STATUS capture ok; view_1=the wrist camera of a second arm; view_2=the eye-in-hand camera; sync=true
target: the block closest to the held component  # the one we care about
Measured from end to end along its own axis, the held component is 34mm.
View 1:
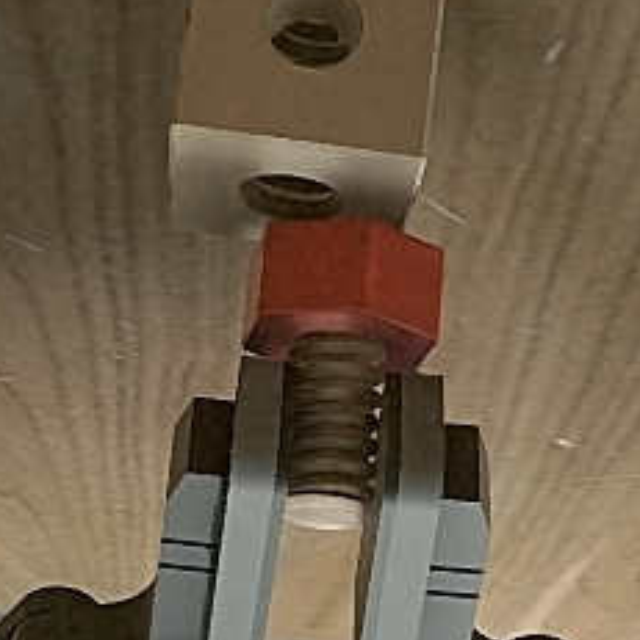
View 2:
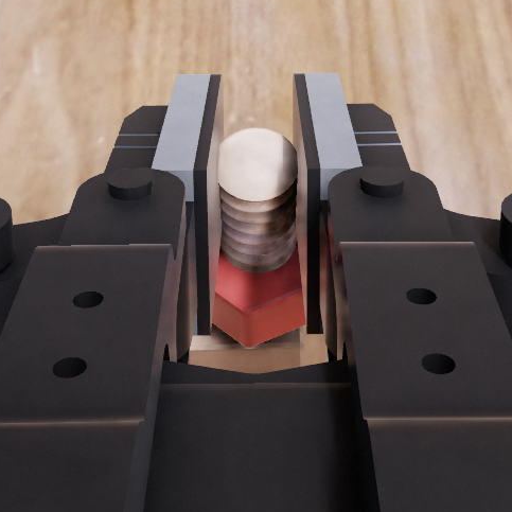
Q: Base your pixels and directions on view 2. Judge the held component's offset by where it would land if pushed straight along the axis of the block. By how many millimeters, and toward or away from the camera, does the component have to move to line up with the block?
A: 5 mm away from the camera.
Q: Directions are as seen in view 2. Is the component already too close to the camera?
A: Yes
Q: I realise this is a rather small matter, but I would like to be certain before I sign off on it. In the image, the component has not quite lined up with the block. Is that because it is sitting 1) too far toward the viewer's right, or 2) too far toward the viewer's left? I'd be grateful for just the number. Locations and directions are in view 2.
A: 1
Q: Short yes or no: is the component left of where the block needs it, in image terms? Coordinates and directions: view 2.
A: No
